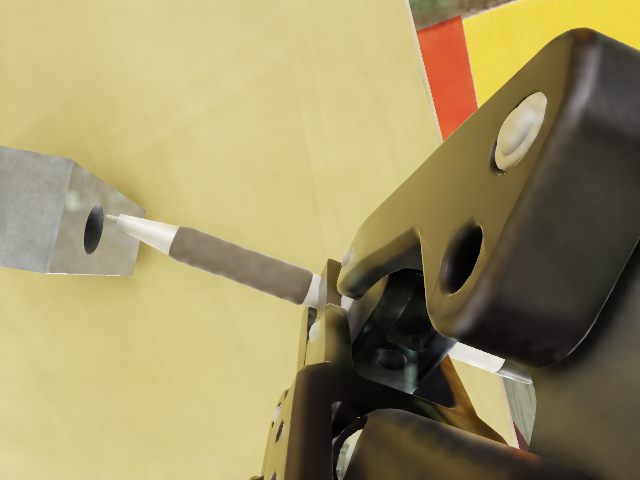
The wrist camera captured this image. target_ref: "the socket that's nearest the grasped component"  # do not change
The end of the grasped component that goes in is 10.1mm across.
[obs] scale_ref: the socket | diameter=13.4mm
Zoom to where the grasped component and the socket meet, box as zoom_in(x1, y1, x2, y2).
zoom_in(80, 110, 280, 310)
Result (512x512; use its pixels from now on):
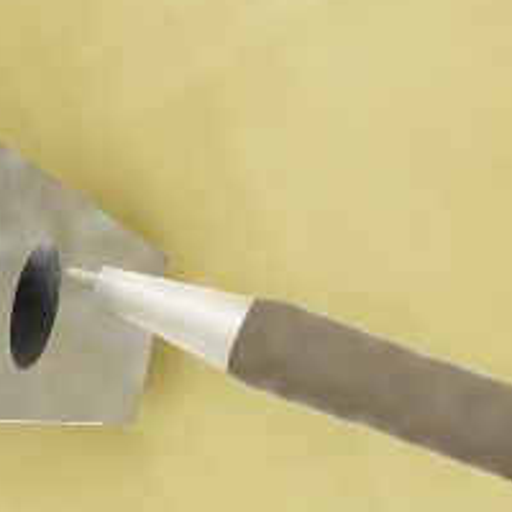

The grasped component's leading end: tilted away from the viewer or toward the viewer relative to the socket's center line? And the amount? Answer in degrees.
0°

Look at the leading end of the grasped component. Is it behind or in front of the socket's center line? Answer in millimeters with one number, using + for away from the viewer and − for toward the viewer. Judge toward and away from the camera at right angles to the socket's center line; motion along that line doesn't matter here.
1

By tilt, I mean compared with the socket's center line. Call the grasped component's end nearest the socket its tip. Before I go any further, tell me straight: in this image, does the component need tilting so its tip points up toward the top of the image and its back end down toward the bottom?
No

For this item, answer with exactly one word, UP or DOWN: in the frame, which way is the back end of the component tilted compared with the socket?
DOWN

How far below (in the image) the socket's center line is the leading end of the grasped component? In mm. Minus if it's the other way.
-4
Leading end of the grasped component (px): (69, 272)
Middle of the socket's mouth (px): (36, 305)
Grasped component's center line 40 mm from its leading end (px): (434, 404)
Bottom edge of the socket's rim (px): (23, 370)
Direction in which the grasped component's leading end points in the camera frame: [-0.93, -0.35, -0.13]
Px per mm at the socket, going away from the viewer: 3.3
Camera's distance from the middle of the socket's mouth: 13.7 cm
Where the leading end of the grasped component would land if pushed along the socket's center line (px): (46, 268)
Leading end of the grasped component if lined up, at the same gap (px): (59, 309)
